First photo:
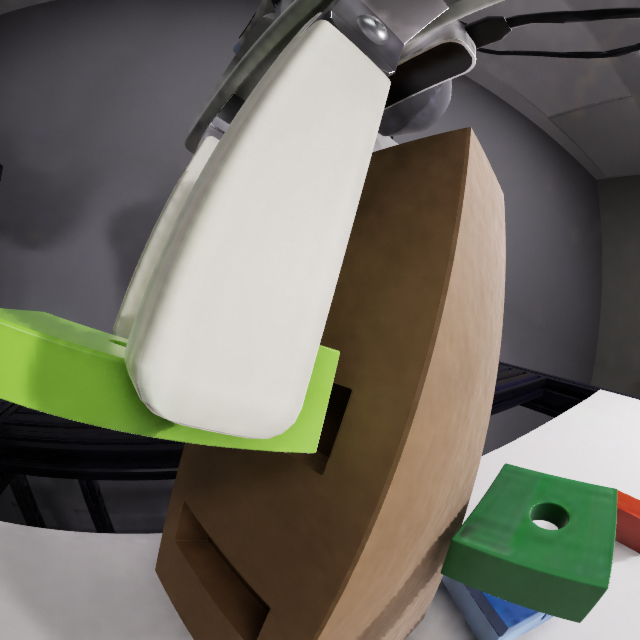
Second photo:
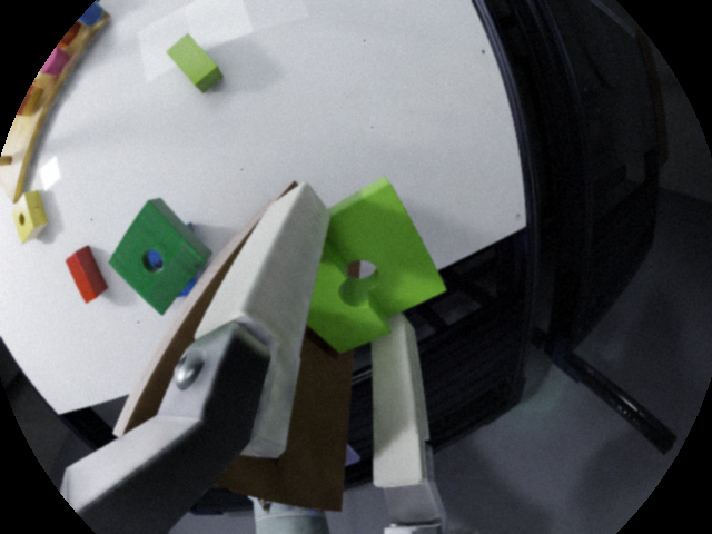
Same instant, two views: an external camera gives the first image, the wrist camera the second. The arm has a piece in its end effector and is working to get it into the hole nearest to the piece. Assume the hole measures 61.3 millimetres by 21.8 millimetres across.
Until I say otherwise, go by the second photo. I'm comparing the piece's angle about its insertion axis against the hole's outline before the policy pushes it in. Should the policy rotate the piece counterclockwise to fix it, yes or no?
No.
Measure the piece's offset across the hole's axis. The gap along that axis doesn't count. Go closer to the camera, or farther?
Farther.
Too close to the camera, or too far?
Too close.
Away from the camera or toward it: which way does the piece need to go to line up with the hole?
away
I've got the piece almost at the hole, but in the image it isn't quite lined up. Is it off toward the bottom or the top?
top
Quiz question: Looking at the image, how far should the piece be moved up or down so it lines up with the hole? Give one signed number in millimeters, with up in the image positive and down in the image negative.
-3.9 mm
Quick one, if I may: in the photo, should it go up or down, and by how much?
Down, 3.9 mm
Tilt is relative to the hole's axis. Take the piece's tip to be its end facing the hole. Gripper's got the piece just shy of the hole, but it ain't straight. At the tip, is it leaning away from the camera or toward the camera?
Toward
